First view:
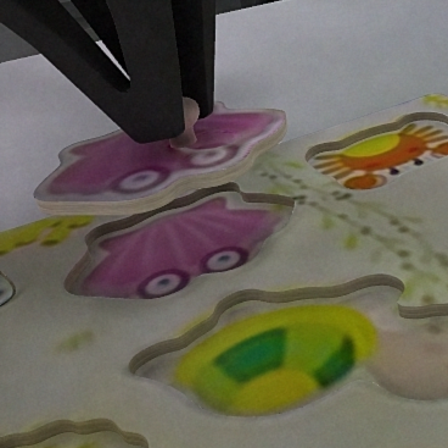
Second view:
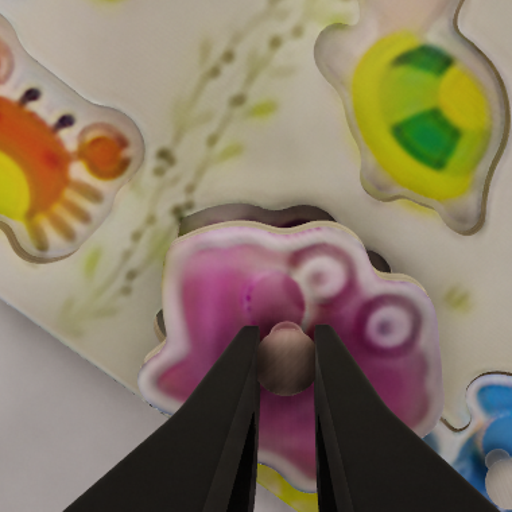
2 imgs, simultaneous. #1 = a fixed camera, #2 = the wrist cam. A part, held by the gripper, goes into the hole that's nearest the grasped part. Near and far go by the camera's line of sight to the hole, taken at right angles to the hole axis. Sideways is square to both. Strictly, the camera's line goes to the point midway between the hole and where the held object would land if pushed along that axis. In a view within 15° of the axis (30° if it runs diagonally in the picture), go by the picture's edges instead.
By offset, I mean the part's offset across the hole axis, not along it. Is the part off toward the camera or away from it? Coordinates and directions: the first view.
toward
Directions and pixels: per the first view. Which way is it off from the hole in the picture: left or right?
Right
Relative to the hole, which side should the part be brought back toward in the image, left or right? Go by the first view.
Left
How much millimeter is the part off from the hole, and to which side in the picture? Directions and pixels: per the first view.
2 mm to the right
